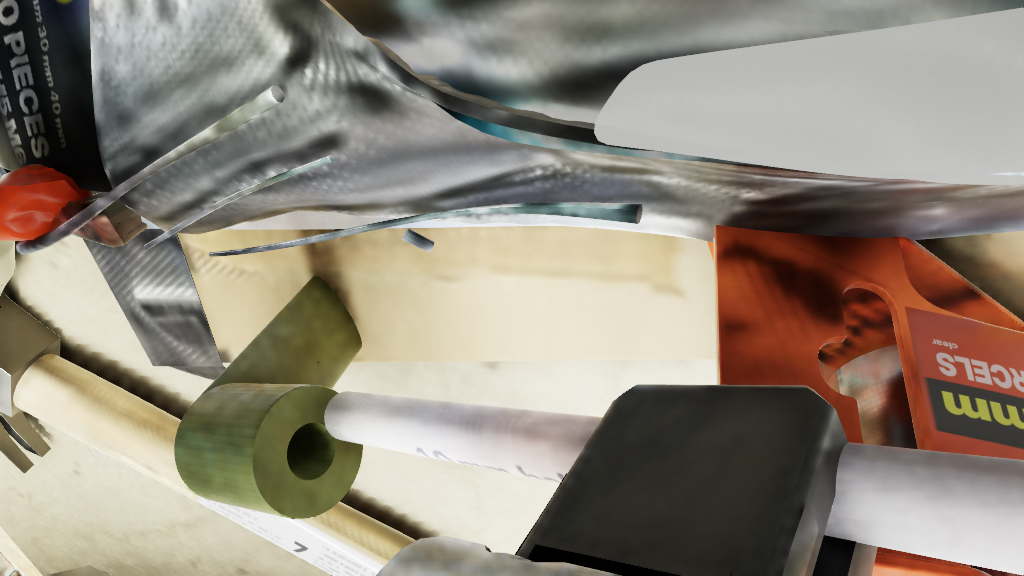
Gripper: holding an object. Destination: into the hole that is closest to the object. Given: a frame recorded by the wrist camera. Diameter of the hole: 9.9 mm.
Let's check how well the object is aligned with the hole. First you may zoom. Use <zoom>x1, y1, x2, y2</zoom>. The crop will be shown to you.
<zoom>210, 270, 440, 500</zoom>
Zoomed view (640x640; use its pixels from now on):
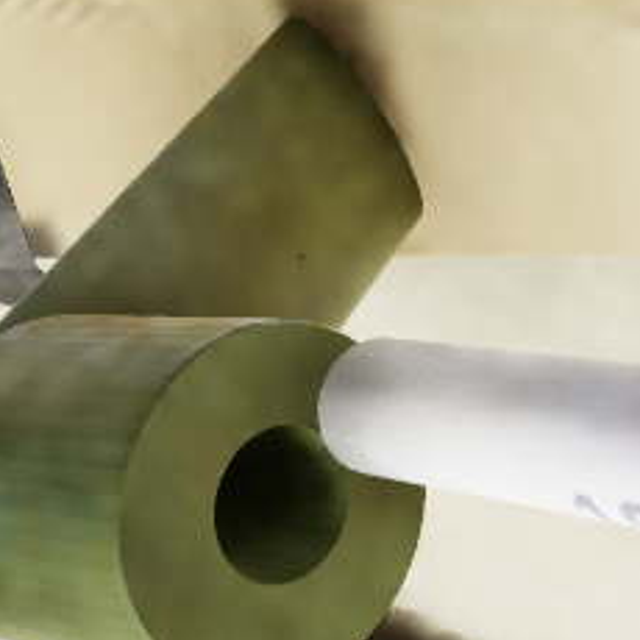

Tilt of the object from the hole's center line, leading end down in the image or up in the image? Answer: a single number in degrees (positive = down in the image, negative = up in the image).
-3

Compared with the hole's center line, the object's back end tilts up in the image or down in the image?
Down

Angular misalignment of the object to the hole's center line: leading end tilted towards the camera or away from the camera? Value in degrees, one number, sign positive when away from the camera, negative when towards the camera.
6

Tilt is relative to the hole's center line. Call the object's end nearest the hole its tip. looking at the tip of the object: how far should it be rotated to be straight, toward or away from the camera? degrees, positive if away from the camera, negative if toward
-6°

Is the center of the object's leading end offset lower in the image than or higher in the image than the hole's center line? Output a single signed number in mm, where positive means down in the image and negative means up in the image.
-6.5
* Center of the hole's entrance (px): (283, 504)
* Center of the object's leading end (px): (374, 404)
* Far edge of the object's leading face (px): (431, 411)
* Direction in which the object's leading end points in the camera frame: [-0.70, 0.05, 0.71]
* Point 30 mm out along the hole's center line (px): (620, 545)
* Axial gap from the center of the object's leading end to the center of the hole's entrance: 7.6 mm
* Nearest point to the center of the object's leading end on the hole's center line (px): (358, 513)
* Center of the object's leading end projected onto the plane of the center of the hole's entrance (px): (299, 399)
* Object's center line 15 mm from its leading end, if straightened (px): (541, 414)
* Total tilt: 7°
